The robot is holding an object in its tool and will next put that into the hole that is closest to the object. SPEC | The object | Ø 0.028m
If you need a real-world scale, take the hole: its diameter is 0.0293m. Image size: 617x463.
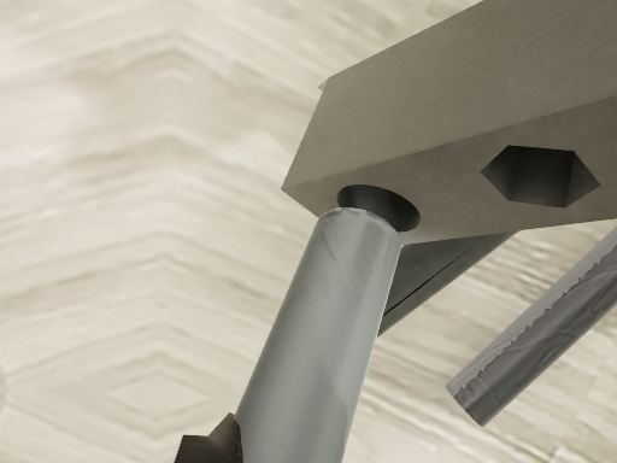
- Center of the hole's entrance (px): (377,209)
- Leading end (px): (357,238)
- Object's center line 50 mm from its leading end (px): (309,377)
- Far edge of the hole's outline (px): (371,227)
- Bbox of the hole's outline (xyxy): [336, 184, 420, 232]
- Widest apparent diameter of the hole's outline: 87 px
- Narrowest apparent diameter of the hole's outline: 41 px
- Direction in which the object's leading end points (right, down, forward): [0.31, -0.71, 0.63]
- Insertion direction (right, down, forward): [0.34, -0.85, 0.40]

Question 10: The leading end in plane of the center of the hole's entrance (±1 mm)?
No
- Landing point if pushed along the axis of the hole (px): (371,198)
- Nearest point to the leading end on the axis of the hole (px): (364,249)

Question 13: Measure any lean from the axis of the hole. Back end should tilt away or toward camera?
away

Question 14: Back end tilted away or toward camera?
toward

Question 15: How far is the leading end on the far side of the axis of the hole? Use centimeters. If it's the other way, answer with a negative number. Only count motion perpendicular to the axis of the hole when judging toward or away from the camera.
-0.6

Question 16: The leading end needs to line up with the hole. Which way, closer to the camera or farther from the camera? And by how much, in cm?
Farther, 0.6 cm

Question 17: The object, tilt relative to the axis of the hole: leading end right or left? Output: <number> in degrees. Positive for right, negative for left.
-0.3

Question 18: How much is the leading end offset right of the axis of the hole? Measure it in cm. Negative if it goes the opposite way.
-0.3

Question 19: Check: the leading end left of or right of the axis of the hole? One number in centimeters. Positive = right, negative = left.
-0.3
